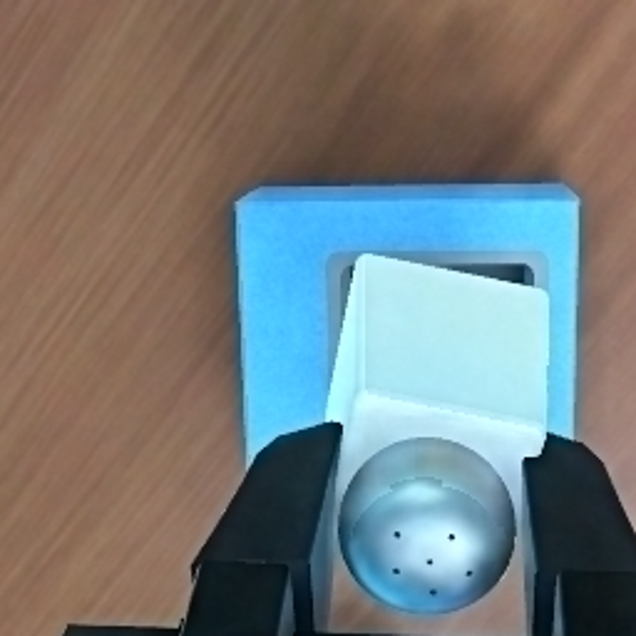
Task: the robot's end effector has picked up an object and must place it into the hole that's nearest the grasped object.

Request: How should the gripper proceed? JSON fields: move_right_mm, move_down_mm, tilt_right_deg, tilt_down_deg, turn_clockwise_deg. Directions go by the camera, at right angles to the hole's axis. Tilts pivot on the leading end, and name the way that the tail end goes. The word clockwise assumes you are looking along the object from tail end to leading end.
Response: {"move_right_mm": 0.5, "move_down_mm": 6.8, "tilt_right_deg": 0, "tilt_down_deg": -10, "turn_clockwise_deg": -13}

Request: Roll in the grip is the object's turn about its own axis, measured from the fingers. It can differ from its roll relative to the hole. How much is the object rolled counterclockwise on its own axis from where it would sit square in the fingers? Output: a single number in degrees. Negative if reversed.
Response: -12
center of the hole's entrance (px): x=436, y=355
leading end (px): x=434, y=353
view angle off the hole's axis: 13°
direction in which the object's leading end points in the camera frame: [0.06, -0.41, 0.91]

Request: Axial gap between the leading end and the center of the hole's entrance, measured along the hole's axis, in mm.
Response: Can't tell exactly when looking along the axis: about 13 to 40 mm. A look from the side would settle it.
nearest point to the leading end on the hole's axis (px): x=436, y=387
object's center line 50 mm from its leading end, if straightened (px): x=433, y=427
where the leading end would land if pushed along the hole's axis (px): x=435, y=324
